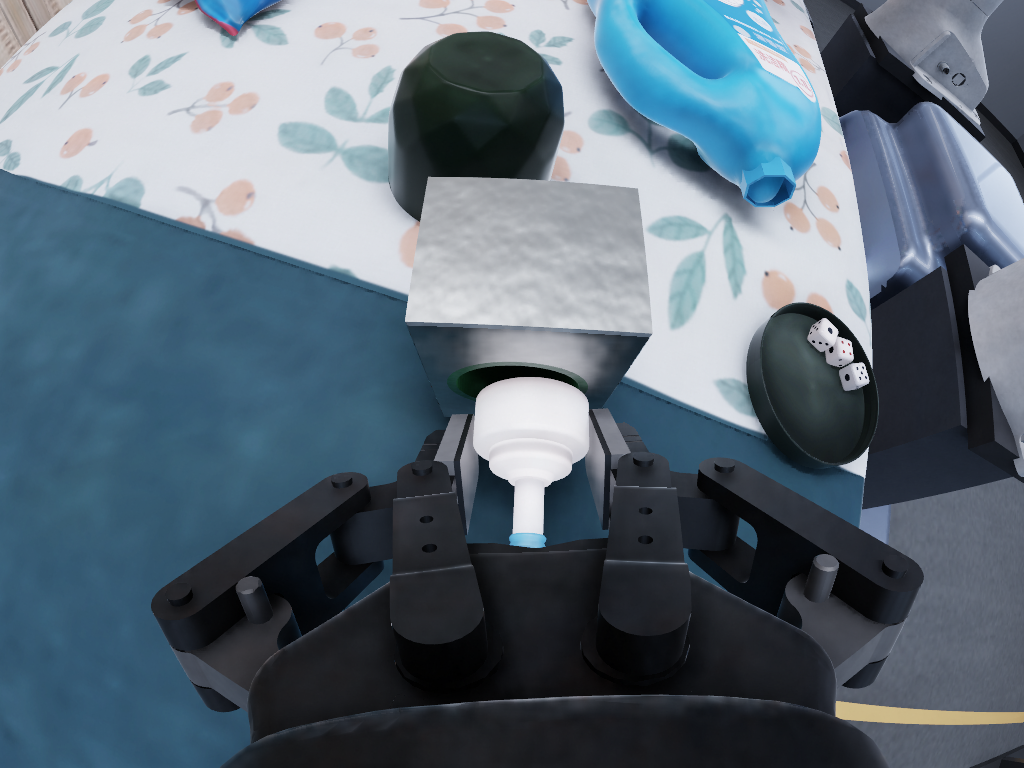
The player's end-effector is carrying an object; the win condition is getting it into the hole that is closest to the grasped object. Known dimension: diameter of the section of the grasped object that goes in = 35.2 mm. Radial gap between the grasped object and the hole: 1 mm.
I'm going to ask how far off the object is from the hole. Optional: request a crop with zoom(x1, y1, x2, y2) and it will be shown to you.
zoom(390, 330, 670, 610)
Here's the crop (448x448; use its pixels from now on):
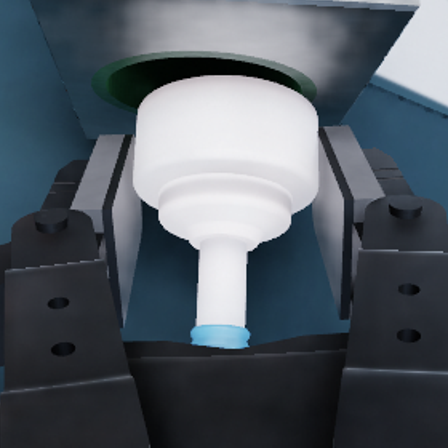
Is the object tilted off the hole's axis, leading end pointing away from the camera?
yes
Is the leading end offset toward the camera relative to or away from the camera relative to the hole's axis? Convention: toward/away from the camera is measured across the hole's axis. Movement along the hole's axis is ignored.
away
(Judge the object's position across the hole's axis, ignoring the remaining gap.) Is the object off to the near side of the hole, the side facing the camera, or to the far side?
far
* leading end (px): (227, 119)
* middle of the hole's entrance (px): (203, 92)
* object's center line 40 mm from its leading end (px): (221, 321)
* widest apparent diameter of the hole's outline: 195 px
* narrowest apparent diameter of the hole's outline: 63 px
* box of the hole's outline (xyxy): [106, 56, 301, 119]
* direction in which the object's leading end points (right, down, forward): [0.04, -0.87, 0.50]
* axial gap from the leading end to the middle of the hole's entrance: 4 mm
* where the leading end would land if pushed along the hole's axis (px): (227, 101)
